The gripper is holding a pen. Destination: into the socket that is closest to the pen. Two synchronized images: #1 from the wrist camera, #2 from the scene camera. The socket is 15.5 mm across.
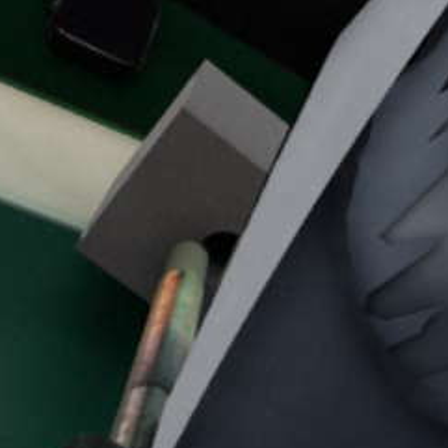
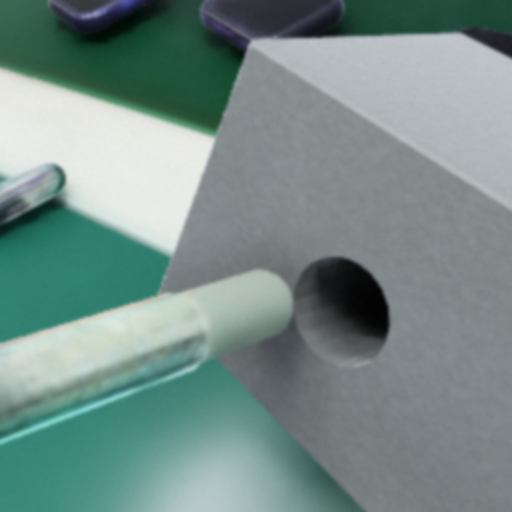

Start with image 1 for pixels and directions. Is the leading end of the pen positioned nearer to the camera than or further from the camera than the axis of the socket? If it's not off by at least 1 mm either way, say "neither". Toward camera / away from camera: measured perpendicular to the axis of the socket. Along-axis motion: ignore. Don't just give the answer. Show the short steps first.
Image 1: leading end at (189, 256), socket at (224, 260)
Image 2: leading end at (270, 300), socket at (338, 312)
Let g be the gap along the axis, d the offset away from image 1's camera, and s the offset to the right in image 1
s ≈ -8.8 mm
In image 1 it looks 0.7 mm out along the axis: 0.41 g + 0.91 d + 0.05 s = 0.7
In image 2 it looks 8.1 mm out along the axis: 0.63 g + 0.37 d - 0.68 s = 8.1
Solving: g = 3.6 mm, d = -0.4 mm
Answer: neither
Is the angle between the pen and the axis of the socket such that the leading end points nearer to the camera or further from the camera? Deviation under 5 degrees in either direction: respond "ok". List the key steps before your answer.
Leading end at (189, 256)
50 mm back along its center line: (160, 365)
If it were straight, that would be at (161, 359)
The difference has a component of 5.8 px further from the camera
At about 4.31 px/mm, that's 5.8 / 4.31 = 1.3 mm
Its tail end leans asin(1.3 / 50) = 1° that way, so its leading end points nearer to the camera
Answer: ok
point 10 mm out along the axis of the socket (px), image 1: (221, 277)
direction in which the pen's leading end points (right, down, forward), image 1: [0.14, -0.49, 0.86]
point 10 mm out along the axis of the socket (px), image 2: (289, 328)
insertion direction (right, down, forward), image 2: [0.82, -0.22, 0.53]
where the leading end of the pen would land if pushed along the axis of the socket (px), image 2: (287, 295)
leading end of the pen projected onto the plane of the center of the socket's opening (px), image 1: (191, 250)
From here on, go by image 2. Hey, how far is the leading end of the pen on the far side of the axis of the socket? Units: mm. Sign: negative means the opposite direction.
7.6
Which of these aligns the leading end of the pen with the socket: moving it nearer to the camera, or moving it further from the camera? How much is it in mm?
7.6 mm nearer
